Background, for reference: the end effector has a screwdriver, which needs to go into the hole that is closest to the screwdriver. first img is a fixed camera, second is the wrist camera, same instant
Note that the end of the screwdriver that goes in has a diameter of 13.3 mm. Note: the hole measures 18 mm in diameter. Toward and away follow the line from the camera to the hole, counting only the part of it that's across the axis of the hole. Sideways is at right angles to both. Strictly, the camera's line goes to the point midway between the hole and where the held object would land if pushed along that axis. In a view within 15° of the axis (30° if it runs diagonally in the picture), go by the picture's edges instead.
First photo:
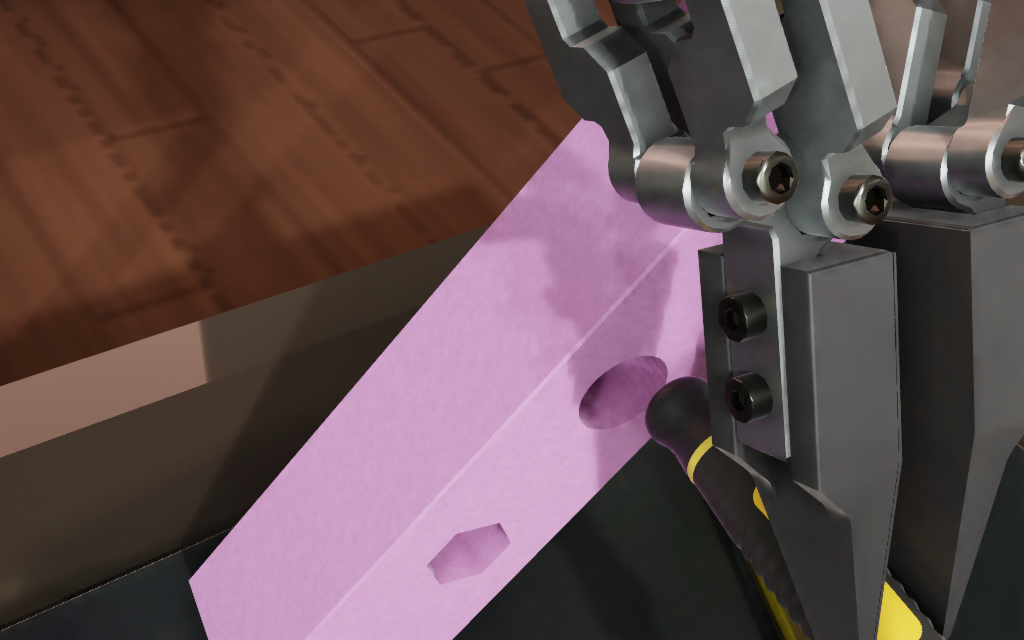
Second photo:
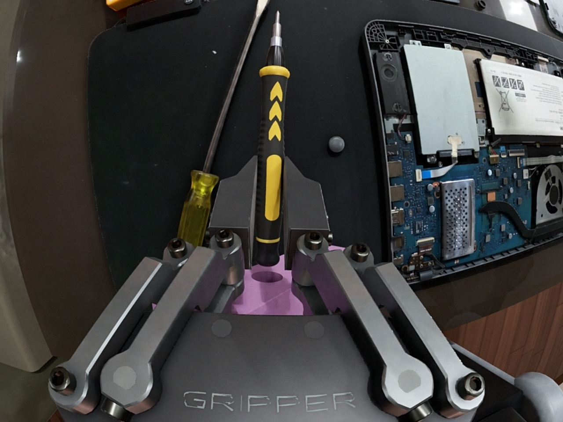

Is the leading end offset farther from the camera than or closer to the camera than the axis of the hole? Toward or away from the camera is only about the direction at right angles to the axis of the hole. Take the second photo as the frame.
Closer

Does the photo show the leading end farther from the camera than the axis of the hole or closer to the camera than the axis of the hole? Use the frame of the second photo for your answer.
Closer

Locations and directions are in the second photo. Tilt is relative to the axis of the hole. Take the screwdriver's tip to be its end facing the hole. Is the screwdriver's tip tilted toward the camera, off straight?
No.

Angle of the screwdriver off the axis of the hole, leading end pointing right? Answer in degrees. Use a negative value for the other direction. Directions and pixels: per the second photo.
1

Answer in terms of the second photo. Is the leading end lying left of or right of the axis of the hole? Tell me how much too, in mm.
Left, 0.3 mm

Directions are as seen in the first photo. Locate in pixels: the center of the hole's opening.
(623, 393)

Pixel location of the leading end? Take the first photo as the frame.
(671, 399)

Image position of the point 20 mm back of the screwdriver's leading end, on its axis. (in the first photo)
(742, 482)

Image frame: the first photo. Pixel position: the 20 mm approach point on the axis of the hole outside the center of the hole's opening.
(683, 477)

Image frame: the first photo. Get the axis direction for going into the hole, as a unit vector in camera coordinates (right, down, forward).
[-0.44, -0.66, 0.61]

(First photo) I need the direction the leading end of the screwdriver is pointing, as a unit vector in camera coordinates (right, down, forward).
[-0.46, -0.59, 0.66]

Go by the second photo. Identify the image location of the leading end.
(267, 263)

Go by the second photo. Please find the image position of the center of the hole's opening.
(267, 276)

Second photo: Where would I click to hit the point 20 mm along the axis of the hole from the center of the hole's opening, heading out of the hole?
(268, 242)

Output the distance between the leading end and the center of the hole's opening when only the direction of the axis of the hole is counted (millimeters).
11.1 mm

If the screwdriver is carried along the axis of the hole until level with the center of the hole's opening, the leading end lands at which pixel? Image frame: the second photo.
(266, 283)

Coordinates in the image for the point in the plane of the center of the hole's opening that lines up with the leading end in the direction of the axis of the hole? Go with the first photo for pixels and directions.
(637, 354)

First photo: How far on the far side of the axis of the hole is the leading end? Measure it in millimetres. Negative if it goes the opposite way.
-7.8

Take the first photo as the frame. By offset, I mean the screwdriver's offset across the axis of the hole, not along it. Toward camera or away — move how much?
7.8 mm away from the camera.
